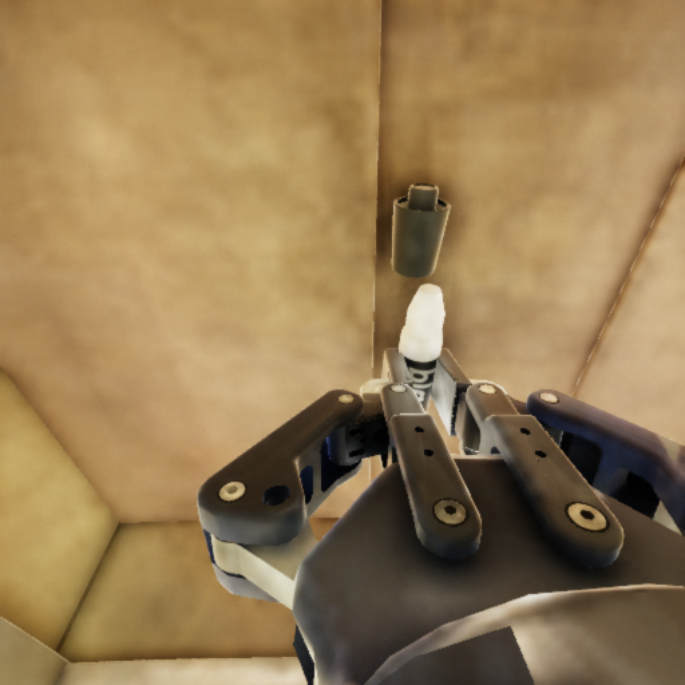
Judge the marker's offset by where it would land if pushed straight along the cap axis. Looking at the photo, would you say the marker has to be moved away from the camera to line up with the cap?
No
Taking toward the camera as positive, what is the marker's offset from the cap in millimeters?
-2 mm
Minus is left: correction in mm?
-7 mm
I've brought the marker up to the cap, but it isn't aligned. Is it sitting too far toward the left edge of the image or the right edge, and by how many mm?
The right edge, 7 mm
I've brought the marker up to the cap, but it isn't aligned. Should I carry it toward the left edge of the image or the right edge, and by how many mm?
The left edge, 7 mm
